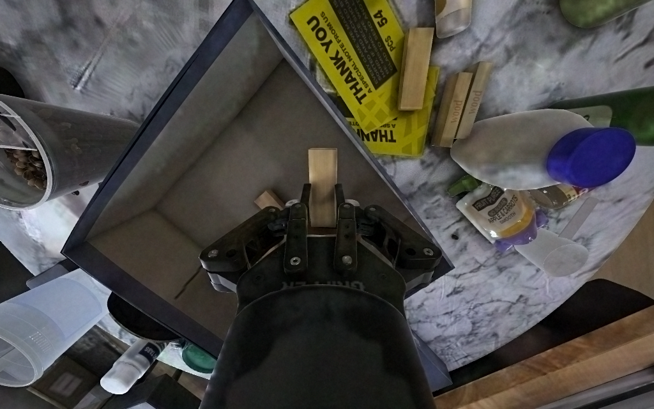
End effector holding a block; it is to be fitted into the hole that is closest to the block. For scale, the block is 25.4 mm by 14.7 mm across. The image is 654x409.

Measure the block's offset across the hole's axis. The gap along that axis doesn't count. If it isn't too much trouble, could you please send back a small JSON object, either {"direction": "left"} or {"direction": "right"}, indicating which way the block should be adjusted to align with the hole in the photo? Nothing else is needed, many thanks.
{"direction": "right"}
